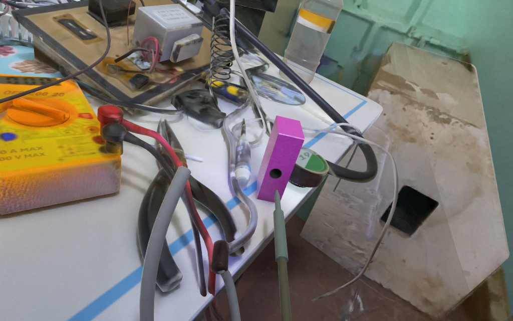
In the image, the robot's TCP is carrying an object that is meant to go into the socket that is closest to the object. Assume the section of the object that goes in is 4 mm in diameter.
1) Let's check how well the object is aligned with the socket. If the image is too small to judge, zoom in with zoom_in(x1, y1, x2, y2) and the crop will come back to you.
zoom_in(210, 150, 310, 250)
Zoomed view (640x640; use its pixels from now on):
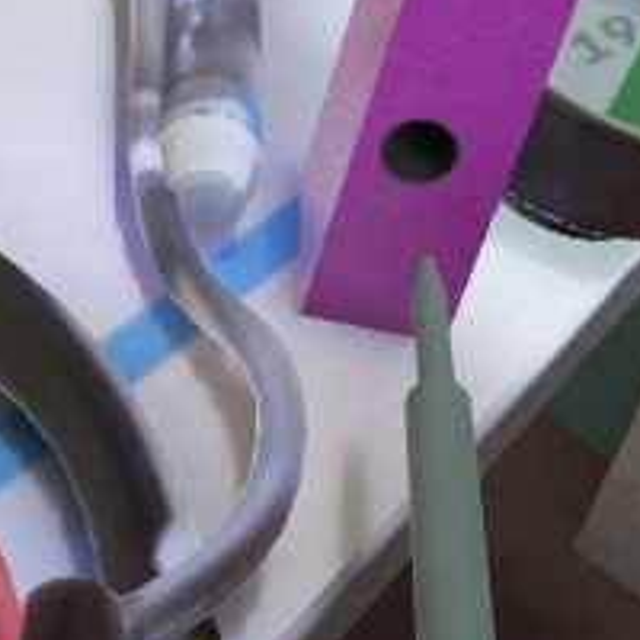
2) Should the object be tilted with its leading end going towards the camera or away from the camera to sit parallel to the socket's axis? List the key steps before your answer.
If it were straight, the object would be seen about 39° from end-on
It's seen about 36° from end-on
Its tail end leans 39 - 36 = 3° towards the camera, so its leading end points away from the camera
=> towards
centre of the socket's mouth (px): (419, 152)
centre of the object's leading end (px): (427, 258)
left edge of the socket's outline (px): (383, 155)
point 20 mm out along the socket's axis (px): (428, 247)
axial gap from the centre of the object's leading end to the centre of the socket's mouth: 22.2 mm
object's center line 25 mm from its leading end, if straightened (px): (439, 401)
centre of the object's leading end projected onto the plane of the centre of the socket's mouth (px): (417, 152)
